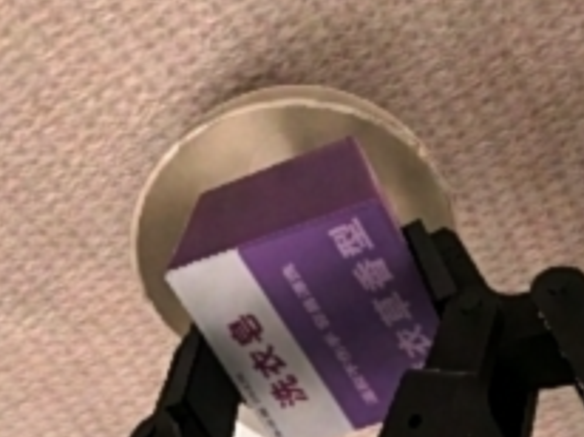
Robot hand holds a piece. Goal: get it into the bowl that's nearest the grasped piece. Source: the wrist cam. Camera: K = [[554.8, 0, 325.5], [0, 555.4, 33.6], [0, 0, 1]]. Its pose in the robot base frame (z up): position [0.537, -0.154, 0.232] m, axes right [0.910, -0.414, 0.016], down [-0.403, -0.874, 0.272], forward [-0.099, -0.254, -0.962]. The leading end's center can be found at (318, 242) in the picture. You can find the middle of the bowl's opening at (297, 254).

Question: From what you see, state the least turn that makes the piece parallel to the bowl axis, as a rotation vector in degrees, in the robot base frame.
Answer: [1, 2, 0]
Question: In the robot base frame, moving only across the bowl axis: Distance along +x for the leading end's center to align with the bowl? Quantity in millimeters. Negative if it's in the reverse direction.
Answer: -9.8
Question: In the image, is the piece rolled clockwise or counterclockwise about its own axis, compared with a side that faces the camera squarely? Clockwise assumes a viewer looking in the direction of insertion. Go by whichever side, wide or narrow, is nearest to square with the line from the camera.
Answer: Counterclockwise
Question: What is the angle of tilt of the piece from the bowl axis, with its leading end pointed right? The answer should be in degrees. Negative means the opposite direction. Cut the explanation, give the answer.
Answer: 2
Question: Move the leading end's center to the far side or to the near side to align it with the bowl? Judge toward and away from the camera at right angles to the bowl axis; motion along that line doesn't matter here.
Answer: Far side
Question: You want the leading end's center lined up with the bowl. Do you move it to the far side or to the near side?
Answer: Far side
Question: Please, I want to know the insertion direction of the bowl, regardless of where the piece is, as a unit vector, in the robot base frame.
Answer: [0.00, 0.00, -1.00]
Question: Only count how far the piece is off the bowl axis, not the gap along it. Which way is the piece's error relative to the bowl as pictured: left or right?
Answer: Right
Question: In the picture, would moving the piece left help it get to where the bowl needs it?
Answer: Yes
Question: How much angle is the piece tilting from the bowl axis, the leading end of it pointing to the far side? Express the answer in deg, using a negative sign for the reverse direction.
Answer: 0
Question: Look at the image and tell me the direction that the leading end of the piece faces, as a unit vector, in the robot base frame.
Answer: [0.03, -0.02, -1.00]
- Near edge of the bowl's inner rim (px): (299, 106)
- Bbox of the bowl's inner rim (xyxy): [136, 106, 456, 381]
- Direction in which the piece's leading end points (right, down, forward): [0.02, -0.27, 0.96]
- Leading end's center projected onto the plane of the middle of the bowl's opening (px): (318, 239)
